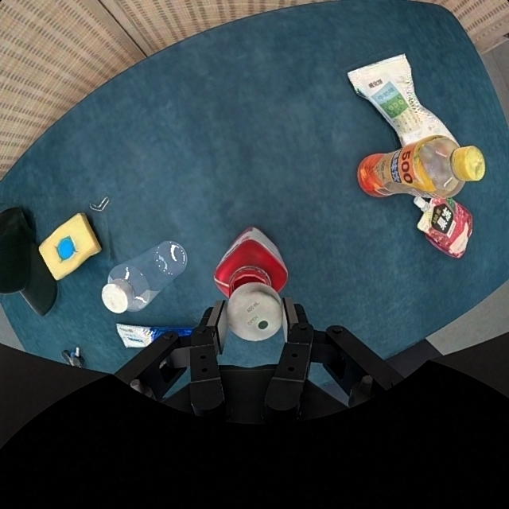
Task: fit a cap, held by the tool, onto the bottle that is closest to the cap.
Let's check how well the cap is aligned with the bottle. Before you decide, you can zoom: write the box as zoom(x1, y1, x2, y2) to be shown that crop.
zoom(210, 250, 310, 350)
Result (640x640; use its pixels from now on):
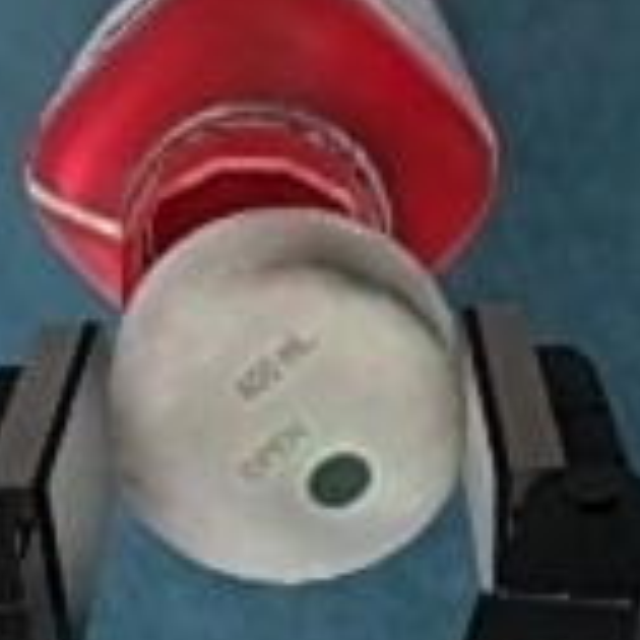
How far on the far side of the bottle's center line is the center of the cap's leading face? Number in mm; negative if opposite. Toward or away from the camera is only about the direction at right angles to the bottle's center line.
3.1
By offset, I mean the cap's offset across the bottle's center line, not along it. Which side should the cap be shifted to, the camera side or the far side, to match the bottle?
The camera side, 3.1 mm.
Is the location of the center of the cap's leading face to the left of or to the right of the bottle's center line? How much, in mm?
Right, 5.0 mm
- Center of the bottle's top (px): (251, 283)
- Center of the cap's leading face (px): (288, 365)
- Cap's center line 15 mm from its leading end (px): (285, 423)
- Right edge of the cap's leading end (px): (458, 372)
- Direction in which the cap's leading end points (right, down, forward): [0.03, -0.23, 0.97]
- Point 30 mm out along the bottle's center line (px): (244, 385)
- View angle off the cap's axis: 25°
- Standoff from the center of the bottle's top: 17.8 mm
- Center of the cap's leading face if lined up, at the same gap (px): (247, 340)
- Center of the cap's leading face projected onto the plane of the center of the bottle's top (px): (289, 307)
